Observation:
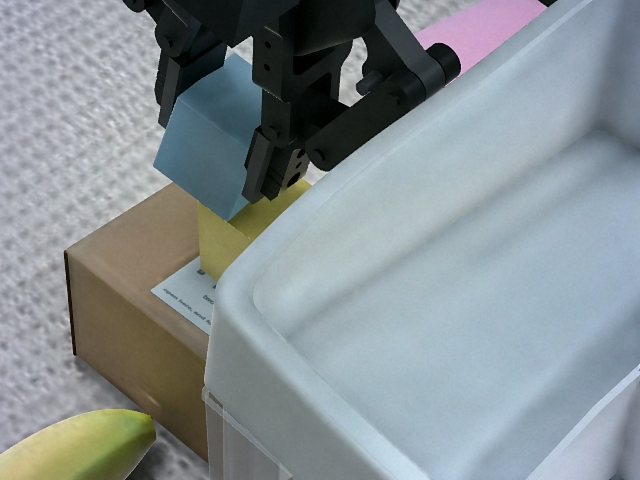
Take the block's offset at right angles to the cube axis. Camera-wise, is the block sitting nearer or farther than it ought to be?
farther
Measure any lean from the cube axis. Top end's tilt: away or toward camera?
toward
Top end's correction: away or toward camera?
away
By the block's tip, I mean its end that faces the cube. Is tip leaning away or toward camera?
away
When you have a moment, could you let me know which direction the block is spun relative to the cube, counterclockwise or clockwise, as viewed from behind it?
Counterclockwise
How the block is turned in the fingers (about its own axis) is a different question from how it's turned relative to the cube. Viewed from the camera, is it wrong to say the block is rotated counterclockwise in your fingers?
No
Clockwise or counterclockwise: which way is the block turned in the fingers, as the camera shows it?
counterclockwise
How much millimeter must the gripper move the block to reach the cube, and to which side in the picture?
17.7 mm to the right
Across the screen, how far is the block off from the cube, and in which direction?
17.7 mm to the left
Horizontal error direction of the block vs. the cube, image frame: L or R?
L
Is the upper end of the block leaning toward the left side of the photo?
No
